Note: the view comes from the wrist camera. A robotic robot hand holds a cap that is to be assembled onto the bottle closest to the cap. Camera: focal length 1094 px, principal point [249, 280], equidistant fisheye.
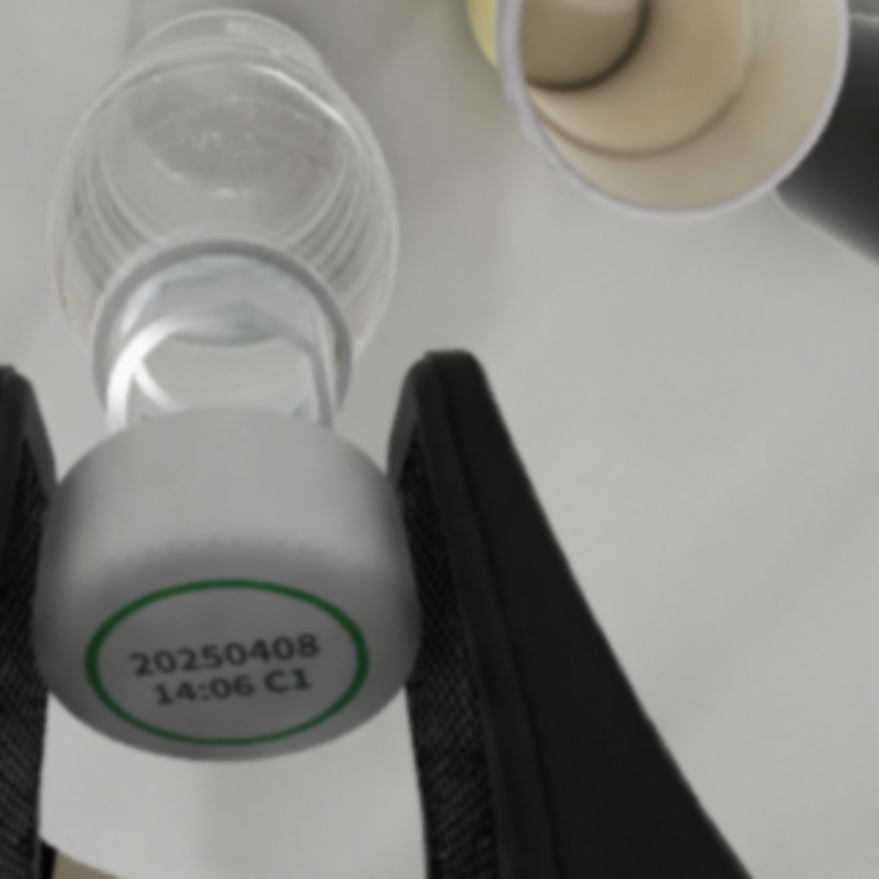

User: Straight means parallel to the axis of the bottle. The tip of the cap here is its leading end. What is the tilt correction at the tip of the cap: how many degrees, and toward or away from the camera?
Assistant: 14° away from the camera
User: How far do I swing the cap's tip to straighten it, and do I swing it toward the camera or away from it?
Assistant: 14°, away from the camera
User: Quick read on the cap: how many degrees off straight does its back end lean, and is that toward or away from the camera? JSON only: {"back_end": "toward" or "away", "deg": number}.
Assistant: {"back_end": "away", "deg": 14}
